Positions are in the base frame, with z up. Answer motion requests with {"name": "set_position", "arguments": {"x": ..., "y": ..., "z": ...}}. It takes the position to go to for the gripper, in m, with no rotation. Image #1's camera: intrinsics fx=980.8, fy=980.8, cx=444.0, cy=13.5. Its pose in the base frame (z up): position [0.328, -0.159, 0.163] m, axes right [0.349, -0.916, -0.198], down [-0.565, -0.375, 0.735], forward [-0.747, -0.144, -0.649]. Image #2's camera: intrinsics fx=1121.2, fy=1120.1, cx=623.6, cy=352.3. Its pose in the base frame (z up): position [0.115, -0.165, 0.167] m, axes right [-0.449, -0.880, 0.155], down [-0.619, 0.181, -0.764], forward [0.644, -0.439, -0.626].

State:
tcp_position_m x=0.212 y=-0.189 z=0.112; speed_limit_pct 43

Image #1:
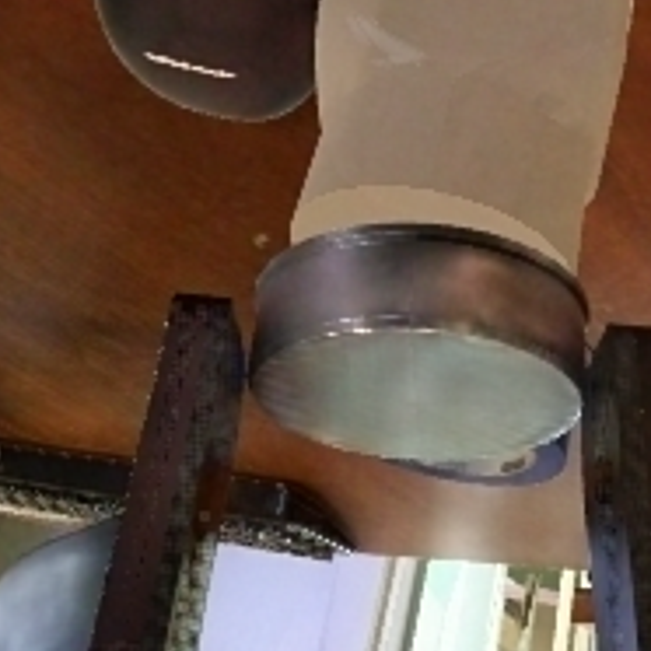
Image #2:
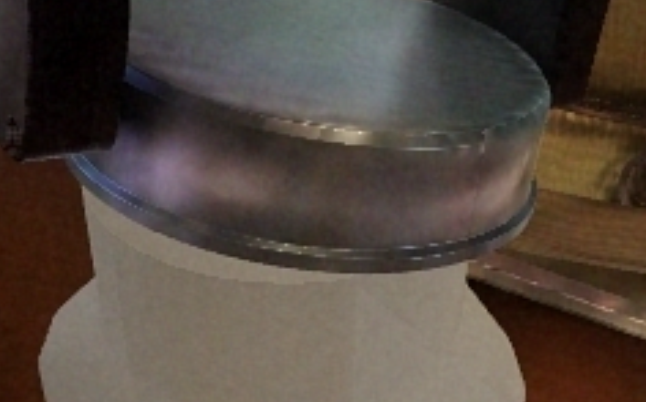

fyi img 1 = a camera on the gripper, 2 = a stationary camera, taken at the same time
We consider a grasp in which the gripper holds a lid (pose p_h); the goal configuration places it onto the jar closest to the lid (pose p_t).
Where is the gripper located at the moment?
x=0.212 y=-0.189 z=0.112
